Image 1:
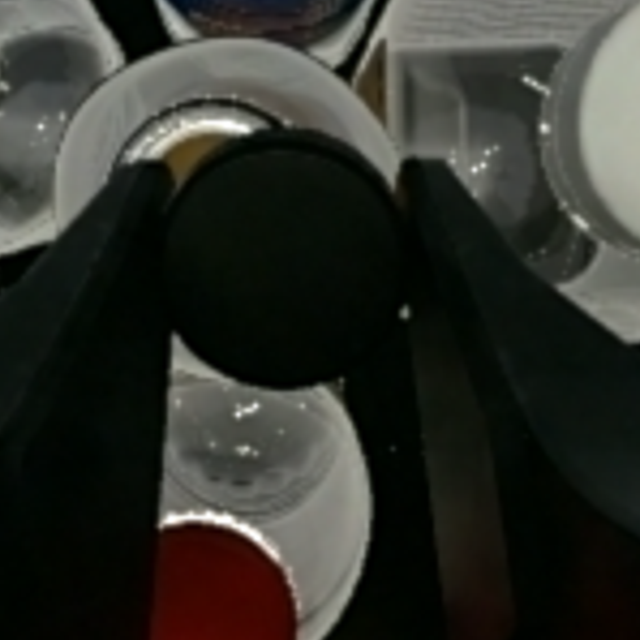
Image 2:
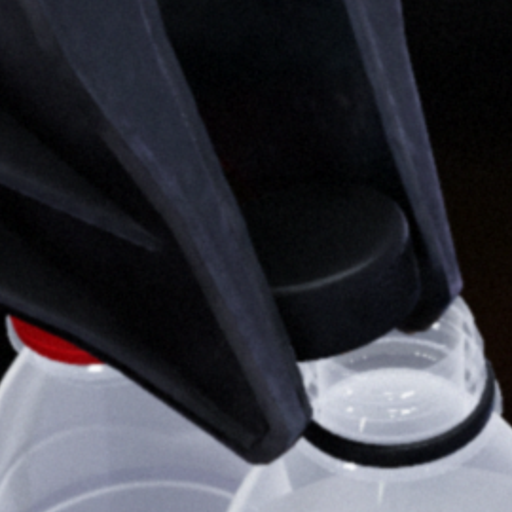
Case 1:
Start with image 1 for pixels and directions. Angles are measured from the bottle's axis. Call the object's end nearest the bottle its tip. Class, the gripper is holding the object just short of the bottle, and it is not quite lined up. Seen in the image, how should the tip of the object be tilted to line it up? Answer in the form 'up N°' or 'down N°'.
down 11°

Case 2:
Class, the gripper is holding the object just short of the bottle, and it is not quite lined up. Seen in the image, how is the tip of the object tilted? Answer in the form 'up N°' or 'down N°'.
up 11°

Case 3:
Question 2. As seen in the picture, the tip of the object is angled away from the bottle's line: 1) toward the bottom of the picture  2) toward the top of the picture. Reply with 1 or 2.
2

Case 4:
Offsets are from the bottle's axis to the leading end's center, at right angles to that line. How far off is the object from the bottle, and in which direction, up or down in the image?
4.8 mm down

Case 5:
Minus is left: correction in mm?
-10.2 mm
